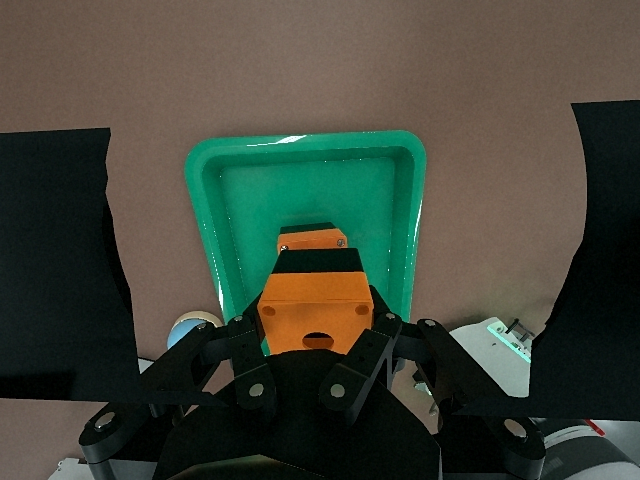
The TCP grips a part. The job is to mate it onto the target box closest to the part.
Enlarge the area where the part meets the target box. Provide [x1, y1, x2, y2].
[200, 200, 390, 390]
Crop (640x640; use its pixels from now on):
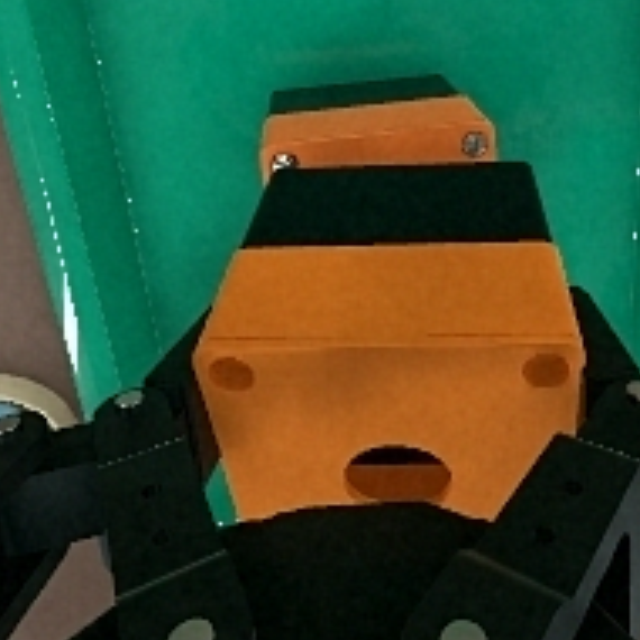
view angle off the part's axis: 41 degrees
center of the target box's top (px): (388, 249)
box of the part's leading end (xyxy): [268, 158, 533, 367]
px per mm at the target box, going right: 3.2
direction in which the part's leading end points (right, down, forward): [0.04, -0.49, 0.87]

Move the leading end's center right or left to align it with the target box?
left

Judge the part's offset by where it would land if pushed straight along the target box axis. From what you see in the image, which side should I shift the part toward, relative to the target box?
The left

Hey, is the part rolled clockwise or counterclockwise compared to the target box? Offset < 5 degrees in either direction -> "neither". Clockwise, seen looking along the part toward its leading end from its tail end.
neither

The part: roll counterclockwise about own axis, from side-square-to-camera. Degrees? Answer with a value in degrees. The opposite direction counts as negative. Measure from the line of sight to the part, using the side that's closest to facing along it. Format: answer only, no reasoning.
5
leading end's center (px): (407, 274)

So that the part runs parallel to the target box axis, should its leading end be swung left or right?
left
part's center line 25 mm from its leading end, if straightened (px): (423, 323)
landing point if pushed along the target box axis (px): (398, 246)

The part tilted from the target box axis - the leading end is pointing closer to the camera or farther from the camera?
closer

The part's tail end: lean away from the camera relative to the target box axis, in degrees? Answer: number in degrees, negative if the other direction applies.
7
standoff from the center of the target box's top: 17.0 mm
